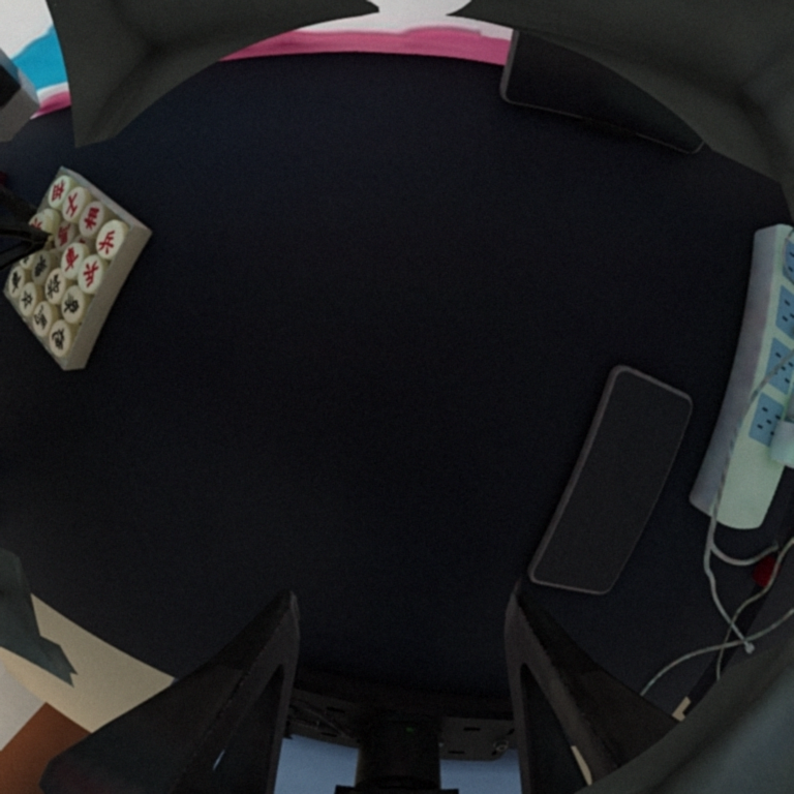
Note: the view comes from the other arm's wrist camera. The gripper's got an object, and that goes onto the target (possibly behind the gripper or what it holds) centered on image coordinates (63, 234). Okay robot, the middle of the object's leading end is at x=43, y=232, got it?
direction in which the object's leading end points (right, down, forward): [0.02, -0.14, 0.99]
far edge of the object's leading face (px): x=34, y=230

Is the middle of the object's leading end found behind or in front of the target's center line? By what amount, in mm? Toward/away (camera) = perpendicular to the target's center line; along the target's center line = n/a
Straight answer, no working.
1.8 mm behind

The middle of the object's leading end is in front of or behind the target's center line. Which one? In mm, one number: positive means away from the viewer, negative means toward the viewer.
1.8
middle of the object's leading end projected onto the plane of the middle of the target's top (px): x=61, y=237

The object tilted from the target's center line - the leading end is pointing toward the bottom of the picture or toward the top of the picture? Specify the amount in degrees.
0°
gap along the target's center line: 20.8 mm

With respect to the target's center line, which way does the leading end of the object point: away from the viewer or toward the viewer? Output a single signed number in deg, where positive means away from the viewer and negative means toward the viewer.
1

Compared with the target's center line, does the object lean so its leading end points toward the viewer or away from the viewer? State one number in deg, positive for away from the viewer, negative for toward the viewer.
1
